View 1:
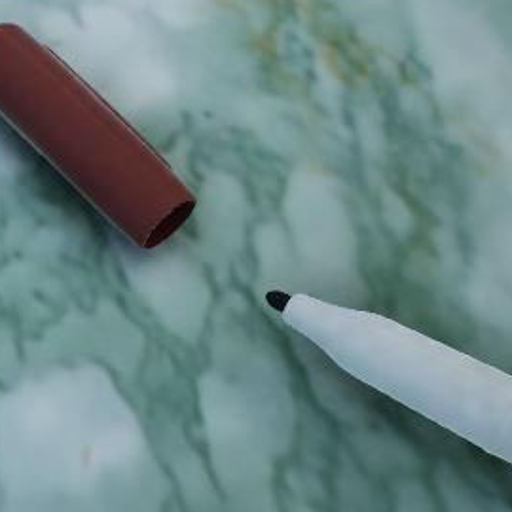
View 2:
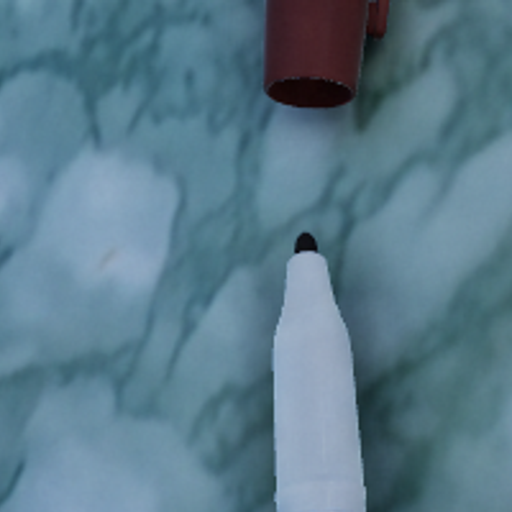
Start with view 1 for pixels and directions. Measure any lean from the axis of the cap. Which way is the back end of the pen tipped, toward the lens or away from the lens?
Toward the lens
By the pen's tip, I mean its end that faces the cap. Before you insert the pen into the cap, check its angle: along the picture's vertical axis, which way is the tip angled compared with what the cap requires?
Down
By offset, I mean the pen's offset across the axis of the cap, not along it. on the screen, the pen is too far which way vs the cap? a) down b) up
b
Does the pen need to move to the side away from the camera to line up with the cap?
Yes
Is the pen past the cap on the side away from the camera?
No
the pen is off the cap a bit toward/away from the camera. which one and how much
toward, 1.7 mm
